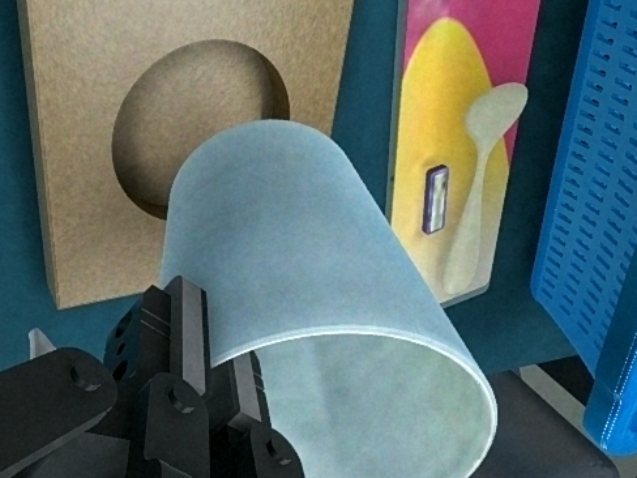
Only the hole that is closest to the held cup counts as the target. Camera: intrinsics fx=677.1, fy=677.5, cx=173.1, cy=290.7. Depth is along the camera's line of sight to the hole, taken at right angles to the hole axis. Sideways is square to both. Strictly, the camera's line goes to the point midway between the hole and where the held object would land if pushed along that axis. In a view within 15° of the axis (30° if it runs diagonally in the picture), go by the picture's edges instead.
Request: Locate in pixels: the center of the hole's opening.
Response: [204, 138]
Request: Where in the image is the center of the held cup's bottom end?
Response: [261, 201]
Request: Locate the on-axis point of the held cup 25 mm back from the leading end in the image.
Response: [271, 246]
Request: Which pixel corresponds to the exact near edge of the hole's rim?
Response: [142, 74]
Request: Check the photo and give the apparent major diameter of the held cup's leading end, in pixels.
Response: 185 px
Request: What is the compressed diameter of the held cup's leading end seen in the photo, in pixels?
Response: 152 px
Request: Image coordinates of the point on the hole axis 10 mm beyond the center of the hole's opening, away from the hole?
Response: [215, 149]
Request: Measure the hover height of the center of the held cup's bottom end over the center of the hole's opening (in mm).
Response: 34 mm
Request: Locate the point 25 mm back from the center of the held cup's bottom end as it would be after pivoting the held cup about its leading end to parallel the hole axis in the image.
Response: [297, 239]
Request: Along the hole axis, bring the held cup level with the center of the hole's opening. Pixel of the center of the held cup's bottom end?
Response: [220, 159]
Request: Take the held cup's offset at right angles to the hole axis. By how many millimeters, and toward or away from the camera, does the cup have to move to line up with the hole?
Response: 12 mm toward the camera.
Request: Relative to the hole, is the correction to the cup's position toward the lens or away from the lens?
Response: Toward the lens
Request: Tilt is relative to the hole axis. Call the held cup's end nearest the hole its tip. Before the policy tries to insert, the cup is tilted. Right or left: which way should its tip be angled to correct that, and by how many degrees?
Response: Left, 17 degrees
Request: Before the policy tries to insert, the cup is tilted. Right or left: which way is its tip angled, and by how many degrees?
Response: Right, 17 degrees
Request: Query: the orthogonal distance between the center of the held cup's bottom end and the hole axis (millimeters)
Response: 12 mm
